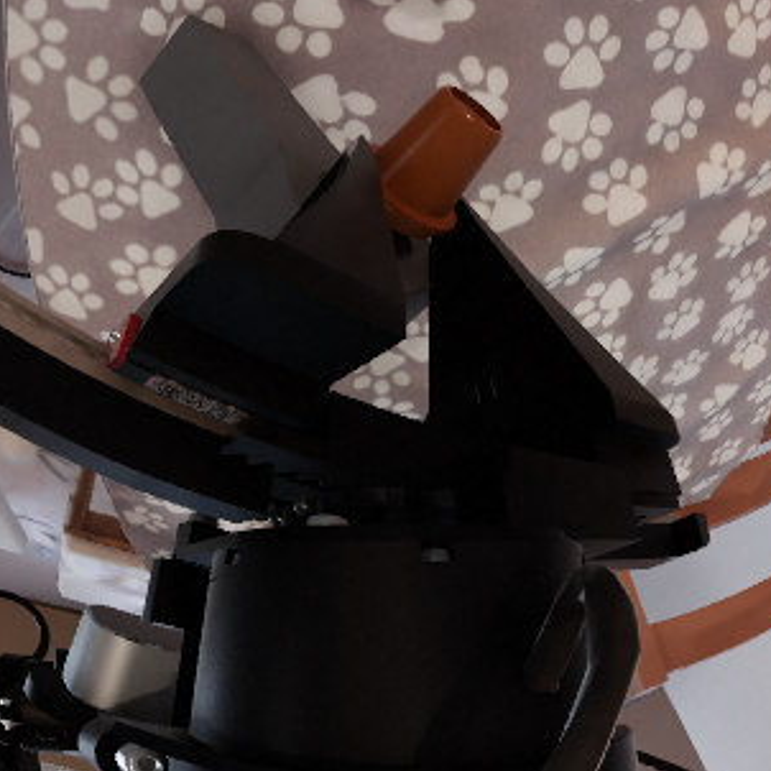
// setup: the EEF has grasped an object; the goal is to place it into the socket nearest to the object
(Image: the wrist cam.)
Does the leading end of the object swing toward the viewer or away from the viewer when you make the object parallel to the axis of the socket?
toward
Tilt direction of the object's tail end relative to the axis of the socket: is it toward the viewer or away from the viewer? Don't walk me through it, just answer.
toward
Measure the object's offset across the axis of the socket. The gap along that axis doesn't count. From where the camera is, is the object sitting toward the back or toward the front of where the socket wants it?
front
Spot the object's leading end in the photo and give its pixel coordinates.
(393, 202)
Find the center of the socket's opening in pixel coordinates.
(366, 214)
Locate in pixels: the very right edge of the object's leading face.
(433, 236)
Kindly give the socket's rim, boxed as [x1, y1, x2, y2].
[318, 171, 413, 259]
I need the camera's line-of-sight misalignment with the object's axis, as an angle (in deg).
66.7°
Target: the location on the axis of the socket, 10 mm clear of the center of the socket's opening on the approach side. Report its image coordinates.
(391, 187)
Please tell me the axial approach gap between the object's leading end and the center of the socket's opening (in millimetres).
8.5 mm
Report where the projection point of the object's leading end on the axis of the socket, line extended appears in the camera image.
(387, 191)
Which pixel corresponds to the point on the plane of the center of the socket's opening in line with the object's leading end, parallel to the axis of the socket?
(371, 225)
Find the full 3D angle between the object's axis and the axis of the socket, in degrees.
5.7°
